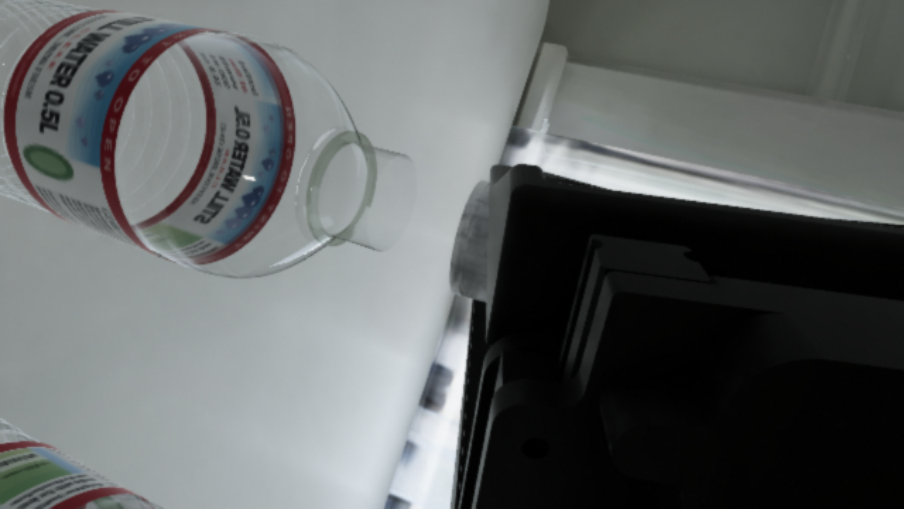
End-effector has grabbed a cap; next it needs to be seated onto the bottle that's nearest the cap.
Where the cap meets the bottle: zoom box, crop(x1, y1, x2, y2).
crop(330, 30, 590, 290)
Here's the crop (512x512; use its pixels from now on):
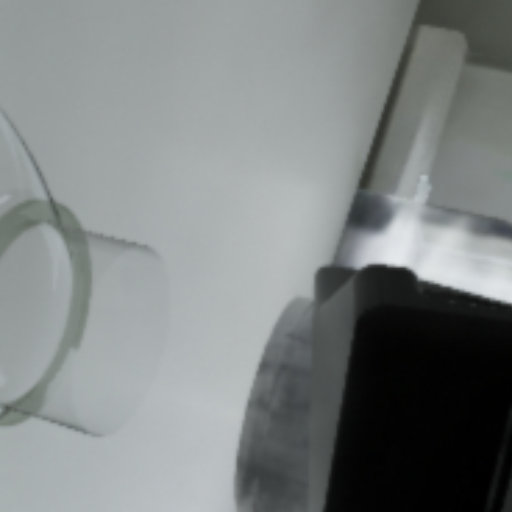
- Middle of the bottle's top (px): (33, 316)
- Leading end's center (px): (274, 409)
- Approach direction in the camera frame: [-0.90, -0.28, 0.32]
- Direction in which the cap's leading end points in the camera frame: [-0.94, -0.25, 0.24]
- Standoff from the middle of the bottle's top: 32.9 mm
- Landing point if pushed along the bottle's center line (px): (49, 343)
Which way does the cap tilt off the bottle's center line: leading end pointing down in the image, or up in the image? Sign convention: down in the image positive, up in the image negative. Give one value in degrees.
2
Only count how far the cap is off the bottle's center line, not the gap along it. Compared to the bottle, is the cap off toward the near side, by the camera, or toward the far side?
Toward the far side, 5.8 mm.
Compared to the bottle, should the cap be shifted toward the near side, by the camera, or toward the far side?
Toward the near side, 5.8 mm.
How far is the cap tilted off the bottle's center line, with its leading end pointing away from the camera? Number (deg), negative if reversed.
-5
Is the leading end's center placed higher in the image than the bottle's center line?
No
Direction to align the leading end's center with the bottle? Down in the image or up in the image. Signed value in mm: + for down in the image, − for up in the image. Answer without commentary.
-2.8
